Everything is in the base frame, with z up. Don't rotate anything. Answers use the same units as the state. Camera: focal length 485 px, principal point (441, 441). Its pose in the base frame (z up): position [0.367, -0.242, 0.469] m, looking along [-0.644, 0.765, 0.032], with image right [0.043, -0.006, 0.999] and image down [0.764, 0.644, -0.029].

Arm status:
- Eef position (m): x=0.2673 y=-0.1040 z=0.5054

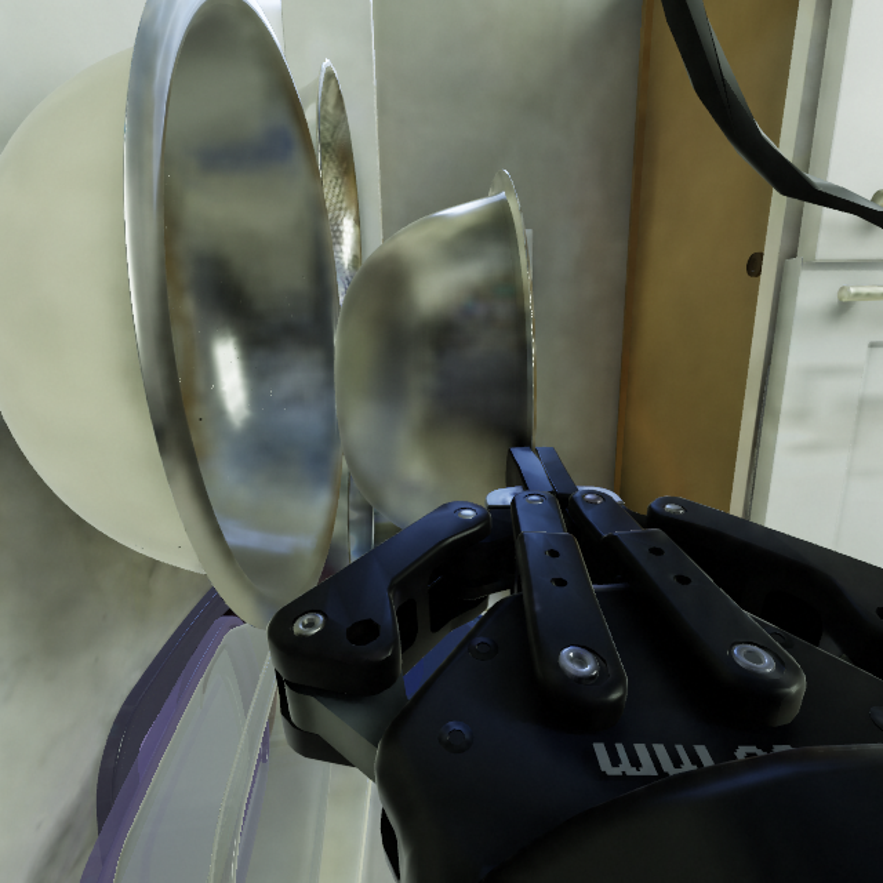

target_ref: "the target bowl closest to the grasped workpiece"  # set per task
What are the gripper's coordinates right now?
x=0.2673 y=-0.1040 z=0.5054
